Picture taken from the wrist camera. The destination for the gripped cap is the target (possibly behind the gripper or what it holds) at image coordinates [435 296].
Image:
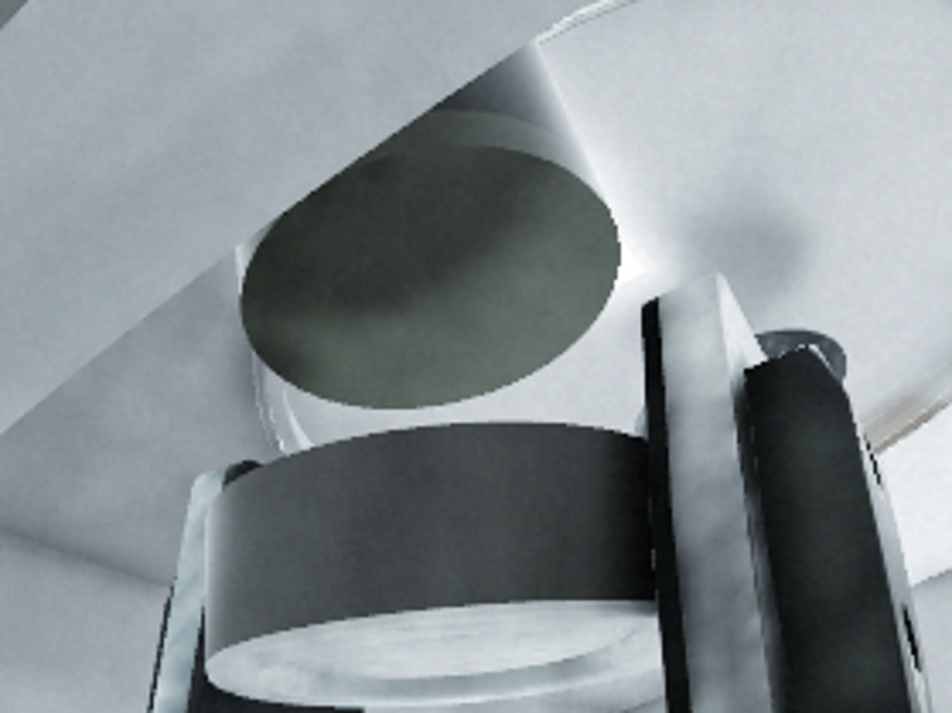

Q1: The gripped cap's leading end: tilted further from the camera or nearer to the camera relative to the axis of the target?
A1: nearer
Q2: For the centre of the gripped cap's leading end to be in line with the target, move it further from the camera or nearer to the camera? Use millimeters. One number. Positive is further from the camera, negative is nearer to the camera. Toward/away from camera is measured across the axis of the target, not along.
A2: 4.4
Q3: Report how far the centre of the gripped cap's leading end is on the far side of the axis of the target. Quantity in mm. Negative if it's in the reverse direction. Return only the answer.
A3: -4.4
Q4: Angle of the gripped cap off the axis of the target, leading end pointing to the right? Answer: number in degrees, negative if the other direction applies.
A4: 7
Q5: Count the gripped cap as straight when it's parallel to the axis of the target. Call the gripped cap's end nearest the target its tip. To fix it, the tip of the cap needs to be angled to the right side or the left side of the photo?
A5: It needs to be angled to the left side.
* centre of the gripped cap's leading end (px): (451, 520)
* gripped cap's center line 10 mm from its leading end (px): (461, 637)
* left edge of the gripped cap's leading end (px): (218, 542)
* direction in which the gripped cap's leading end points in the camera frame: [-0.08, -0.90, 0.43]
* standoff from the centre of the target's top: 28.1 mm
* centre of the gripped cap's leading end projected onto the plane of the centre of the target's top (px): (398, 275)
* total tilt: 11 deg
